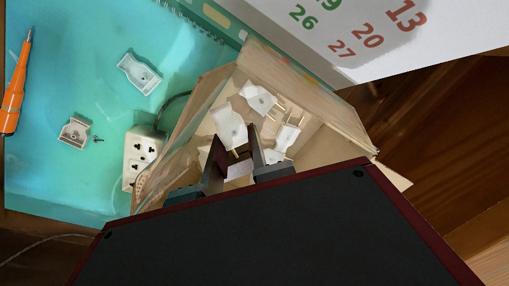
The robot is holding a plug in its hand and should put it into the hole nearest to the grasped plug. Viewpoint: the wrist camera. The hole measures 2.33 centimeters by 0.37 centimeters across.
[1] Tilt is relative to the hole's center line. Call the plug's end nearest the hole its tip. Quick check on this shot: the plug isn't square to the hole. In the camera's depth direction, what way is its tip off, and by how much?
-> Away from the camera, 9°

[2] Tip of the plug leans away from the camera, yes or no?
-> Yes

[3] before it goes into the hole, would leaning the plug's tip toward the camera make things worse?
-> no

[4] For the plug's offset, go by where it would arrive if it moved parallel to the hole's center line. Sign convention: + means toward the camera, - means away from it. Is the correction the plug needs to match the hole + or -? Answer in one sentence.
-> The correction is -.

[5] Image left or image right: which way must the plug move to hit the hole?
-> Image left
